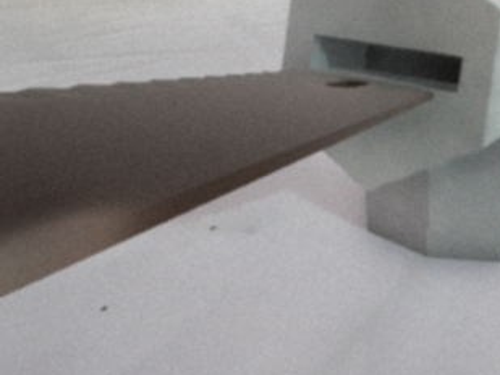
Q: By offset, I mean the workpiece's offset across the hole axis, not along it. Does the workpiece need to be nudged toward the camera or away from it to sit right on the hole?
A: Toward it
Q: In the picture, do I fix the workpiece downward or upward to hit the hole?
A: Fix it upward in the picture.
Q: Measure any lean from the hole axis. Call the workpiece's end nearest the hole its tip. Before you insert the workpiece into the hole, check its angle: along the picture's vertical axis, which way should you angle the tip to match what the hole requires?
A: Down
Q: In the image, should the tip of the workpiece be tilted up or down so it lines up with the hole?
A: down
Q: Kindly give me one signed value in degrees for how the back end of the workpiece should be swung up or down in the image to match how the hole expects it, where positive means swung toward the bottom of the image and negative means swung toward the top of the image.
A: -2°
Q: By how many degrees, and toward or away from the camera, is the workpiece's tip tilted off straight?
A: 8 degrees, away from the camera.
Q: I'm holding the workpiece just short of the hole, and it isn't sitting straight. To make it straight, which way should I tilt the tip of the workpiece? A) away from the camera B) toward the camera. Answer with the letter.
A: B
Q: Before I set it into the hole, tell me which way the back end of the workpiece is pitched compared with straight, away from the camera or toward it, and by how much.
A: Toward the camera by 8°
